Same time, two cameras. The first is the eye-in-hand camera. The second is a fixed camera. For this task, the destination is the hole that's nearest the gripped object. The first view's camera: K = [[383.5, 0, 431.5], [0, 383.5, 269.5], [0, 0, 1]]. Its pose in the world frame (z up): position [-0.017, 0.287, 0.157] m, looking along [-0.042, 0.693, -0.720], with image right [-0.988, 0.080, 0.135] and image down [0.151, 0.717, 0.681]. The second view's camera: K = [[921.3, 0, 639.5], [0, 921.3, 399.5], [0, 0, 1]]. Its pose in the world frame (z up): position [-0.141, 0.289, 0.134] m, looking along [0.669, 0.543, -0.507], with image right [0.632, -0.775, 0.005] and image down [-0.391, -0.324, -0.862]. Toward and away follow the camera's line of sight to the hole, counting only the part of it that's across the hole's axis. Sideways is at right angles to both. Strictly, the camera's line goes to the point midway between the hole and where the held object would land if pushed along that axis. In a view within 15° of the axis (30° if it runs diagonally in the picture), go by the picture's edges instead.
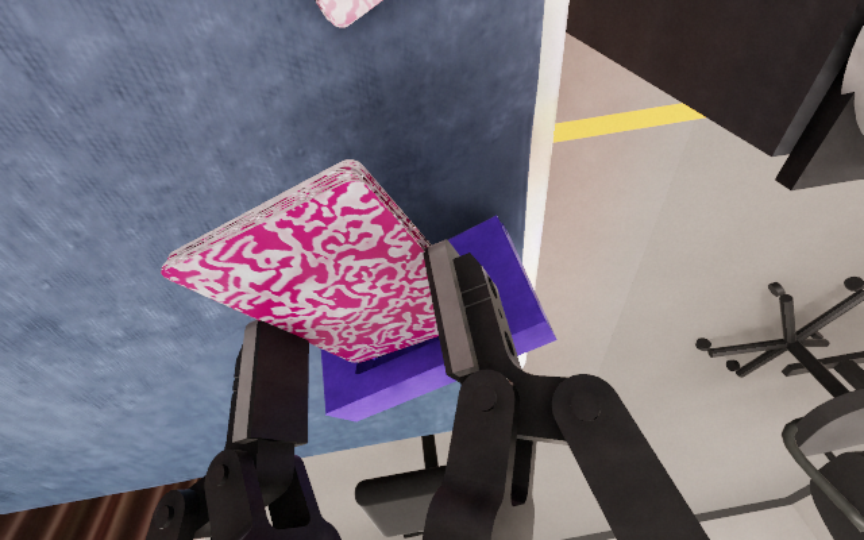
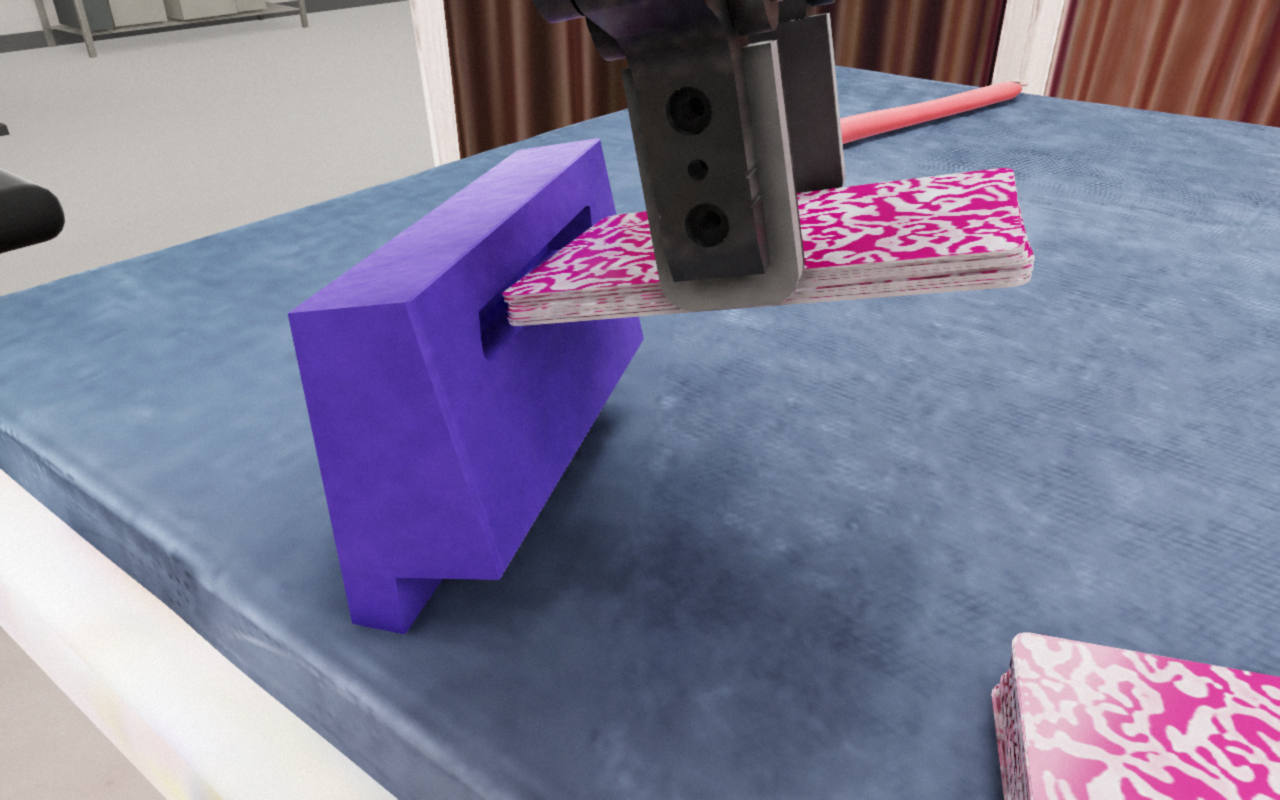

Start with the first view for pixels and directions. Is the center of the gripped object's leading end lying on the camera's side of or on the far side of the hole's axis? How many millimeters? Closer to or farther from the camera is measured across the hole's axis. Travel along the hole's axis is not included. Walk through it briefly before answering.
The first view: leading end at (419, 337), hole at (419, 337)
The second view: leading end at (556, 264), hole at (544, 273)
Let g be the gap along the axis, d the offset away from the first view's camera, and s the offset downward in the first view
s ≈ 0.1 mm
In the first view it looks -0.3 mm out along the axis: 0.55 g + 0.84 d = -0.3
In the second view it looks 2.5 mm out along the axis: 0.91 g + 0.35 d + 0.22 s = 2.5
Solving: g = 3.8 mm, d = -2.9 mm
Final answer: Camera's side, 2.9 mm
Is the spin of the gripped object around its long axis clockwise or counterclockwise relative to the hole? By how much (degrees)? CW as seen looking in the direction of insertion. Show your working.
Across its leading end, its midline runs from (362, 358) to (482, 314)
Matched to the hole, that would run from (362, 362) to (481, 310)
So it's rolled about 4° clockwise
Final answer: Clockwise, 4 degrees
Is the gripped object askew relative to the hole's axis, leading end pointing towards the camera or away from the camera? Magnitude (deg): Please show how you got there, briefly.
If it were straight, the gripped object would be seen about 33° from end-on
It's seen about 32° from end-on
Its tail end leans 33 - 32 = 1° towards the camera, so its leading end points away from the camera
Final answer: Away, 1 degree
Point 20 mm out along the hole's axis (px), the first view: (394, 321)
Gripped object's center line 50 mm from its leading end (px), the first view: (346, 288)
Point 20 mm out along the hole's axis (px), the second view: (634, 264)
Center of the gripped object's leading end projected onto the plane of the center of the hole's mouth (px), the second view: (538, 266)
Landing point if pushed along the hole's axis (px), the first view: (423, 340)
